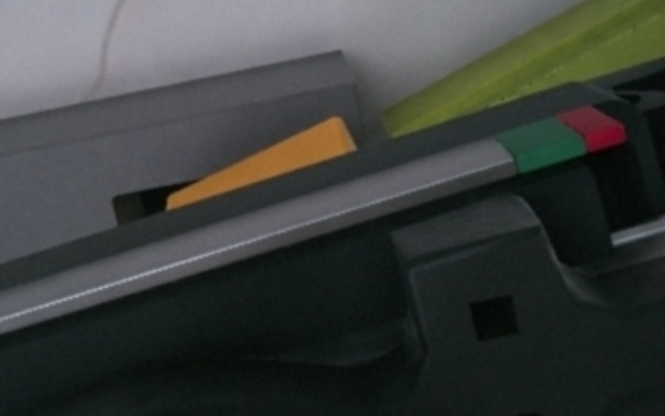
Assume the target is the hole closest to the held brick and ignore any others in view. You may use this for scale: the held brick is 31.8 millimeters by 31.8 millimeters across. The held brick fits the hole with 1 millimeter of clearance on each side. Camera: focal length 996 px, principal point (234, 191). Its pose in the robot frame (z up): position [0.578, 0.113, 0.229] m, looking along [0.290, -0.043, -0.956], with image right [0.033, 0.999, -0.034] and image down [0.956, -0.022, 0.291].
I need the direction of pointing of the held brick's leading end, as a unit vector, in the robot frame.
[-0.11, -0.02, -0.99]

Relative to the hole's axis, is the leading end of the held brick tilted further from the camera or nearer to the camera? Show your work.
If it were straight, the held brick would be seen about 19° from end-on
It's seen about 26° from end-on
Its rear end leans 26 - 19 = 7° further from the camera, so its leading end points nearer to the camera
Final answer: nearer

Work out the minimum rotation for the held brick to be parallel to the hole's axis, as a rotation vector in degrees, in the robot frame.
[1, -7, 0]

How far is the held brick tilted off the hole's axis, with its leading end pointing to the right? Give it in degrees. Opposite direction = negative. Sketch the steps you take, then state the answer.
Leading end at (293, 234)
10 mm back along its center line: (296, 261)
If it were straight, that would be at (295, 255)
The difference has a component of 2.0 px to the right
At about 6.3 px/mm, that's 2.0 / 6.3 = 0.3 mm
Its rear end leans asin(0.3 / 10) = 2° that way, so its leading end points to the left
Final answer: -2

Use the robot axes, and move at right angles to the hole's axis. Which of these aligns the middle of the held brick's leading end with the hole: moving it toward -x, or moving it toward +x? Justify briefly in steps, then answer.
Move to the right ≈ -11.3 mm, along [0.05, 1.00, 0.00]
Move further from the camera ≈ 8.3 mm, along [1.00, -0.05, 0.00]
x: -11.3 × 0.05 + 8.3 × 1.0 = 7.7 mm
Final answer: +x

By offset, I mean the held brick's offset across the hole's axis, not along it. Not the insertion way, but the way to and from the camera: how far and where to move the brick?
8.3 mm farther from the camera

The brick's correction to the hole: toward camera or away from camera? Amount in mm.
Away from camera, 8.3 mm.

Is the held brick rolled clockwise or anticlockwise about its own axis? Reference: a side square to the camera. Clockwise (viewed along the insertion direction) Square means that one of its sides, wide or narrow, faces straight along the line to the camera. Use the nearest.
anticlockwise

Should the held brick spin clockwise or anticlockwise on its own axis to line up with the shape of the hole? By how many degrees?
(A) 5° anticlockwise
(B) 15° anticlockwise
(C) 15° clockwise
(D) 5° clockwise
C

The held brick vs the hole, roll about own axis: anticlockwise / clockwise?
anticlockwise
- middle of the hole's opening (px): (226, 268)
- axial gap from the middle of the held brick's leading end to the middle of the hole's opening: 4.4 mm
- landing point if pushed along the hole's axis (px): (293, 225)
